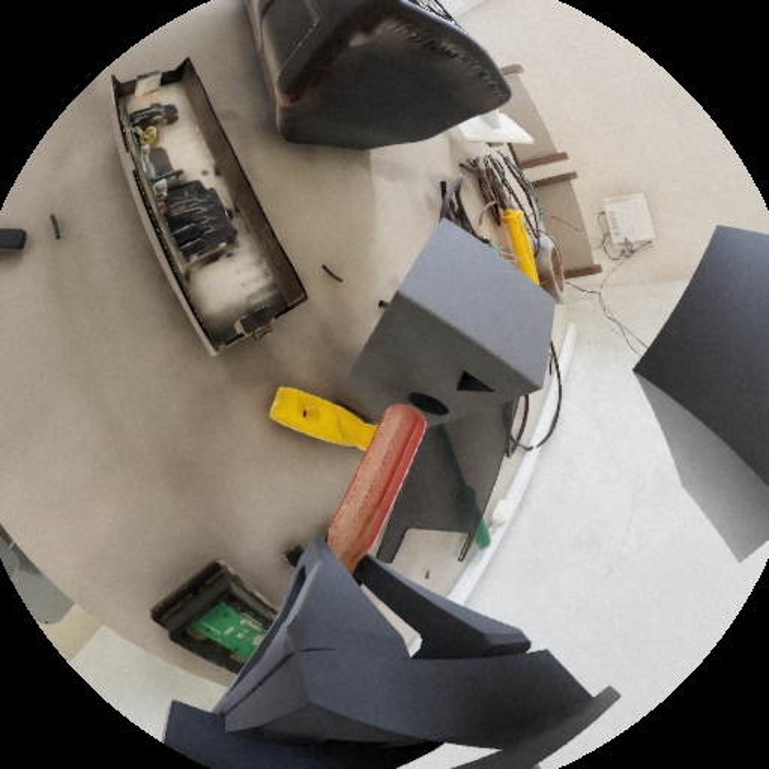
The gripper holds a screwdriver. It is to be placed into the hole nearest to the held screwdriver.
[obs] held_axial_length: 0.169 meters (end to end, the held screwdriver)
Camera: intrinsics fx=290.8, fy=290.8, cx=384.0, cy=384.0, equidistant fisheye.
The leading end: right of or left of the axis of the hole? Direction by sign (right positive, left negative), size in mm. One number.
-6
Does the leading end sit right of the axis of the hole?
No
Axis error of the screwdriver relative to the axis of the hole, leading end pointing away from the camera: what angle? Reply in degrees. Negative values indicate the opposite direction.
0.0
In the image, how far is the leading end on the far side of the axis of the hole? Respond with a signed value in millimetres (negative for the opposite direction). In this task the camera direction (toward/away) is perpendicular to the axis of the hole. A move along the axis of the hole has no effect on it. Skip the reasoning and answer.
-3
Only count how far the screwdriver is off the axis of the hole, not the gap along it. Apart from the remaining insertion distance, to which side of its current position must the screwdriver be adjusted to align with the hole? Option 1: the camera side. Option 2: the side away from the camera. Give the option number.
2
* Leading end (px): [410, 408]
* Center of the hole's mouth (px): [427, 404]
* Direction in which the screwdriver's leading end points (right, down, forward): [0.41, -0.83, 0.37]
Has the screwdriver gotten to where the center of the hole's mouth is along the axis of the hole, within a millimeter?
No
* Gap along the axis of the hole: 6 mm
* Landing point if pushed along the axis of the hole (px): [415, 396]
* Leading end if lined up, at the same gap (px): [422, 416]
